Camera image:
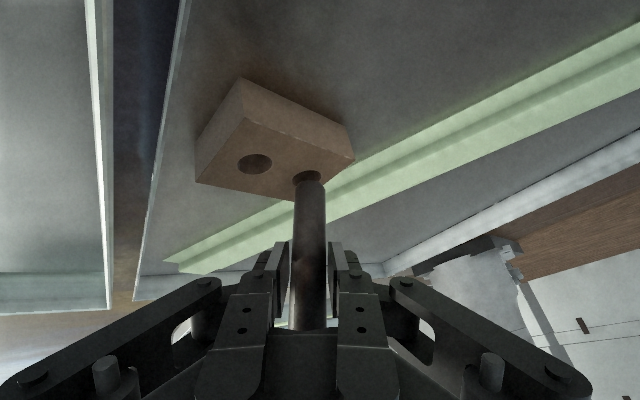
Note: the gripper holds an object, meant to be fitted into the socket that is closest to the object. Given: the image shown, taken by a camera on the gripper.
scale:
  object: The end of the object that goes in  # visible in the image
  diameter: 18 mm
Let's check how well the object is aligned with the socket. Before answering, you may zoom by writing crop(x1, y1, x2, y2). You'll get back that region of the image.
crop(220, 120, 400, 300)
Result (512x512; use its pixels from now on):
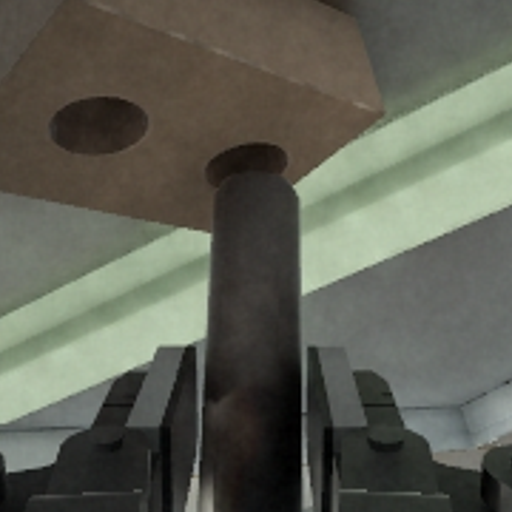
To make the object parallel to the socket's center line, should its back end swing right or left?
Right
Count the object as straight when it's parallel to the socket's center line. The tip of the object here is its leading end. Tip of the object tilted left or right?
Right
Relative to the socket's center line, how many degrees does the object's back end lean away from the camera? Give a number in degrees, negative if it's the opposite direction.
3
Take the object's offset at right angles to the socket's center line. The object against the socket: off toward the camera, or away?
toward the camera
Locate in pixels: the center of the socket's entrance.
(246, 167)
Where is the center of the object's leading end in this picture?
(256, 188)
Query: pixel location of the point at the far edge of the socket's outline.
(251, 188)
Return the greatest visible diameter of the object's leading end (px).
79 px
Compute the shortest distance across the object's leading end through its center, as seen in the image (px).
35 px
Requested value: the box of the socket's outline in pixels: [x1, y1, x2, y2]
[204, 142, 288, 190]
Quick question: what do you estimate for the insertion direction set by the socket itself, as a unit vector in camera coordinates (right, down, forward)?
[-0.21, -0.87, 0.45]
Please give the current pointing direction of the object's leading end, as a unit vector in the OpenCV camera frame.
[0.01, -0.92, 0.40]
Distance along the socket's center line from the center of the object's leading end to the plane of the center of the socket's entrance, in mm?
10.7 mm
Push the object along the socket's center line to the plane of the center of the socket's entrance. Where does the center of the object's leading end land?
(247, 145)
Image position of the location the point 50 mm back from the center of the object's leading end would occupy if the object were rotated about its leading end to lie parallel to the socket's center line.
(311, 424)
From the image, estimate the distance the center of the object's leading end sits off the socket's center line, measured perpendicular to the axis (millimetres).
9.0 mm
